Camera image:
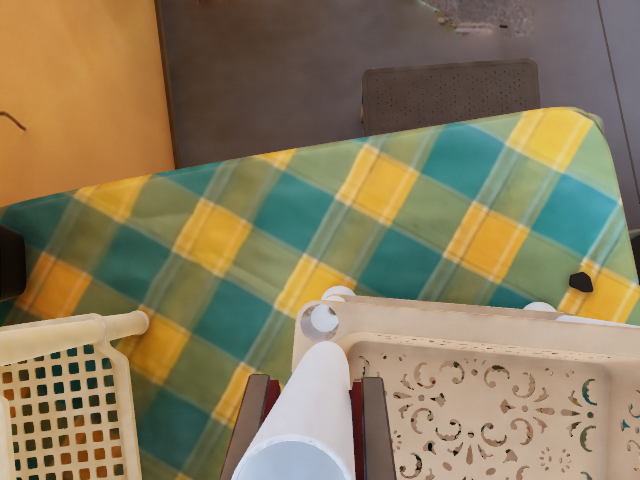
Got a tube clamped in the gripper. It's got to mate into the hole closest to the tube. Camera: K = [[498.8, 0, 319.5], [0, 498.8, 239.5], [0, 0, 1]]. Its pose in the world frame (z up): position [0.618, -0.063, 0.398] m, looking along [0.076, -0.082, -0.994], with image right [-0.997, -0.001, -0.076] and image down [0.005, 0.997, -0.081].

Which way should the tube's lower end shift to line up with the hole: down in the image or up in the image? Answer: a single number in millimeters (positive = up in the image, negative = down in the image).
12.2
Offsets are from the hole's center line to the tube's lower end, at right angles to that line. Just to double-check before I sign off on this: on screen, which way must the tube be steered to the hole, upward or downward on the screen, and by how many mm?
Upward, 12.2 mm
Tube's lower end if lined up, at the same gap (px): (314, 328)
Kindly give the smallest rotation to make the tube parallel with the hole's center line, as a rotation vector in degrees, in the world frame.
[0, 1, 0]
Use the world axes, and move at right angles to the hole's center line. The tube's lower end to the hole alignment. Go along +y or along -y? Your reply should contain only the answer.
-y
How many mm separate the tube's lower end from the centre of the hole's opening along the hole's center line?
Can't tell exactly from nearly end-on: about 12 to 35 mm. A look from the side would help.
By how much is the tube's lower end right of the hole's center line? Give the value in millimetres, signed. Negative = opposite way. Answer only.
4.4
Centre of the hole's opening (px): (319, 323)
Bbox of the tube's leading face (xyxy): [306, 340, 346, 381]
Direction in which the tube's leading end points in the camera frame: [0.05, 0.08, 1.00]
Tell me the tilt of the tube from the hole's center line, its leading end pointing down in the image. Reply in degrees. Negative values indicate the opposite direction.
0
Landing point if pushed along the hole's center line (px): (329, 352)
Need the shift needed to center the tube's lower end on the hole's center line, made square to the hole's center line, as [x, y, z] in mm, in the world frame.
[4.4, -12.2, 0.0]
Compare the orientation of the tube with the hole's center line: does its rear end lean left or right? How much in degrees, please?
1 degree right
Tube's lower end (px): (326, 361)
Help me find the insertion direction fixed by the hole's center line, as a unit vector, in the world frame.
[0.00, 0.00, -1.00]
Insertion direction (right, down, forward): [0.08, 0.08, 0.99]
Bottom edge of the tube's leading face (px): (326, 381)
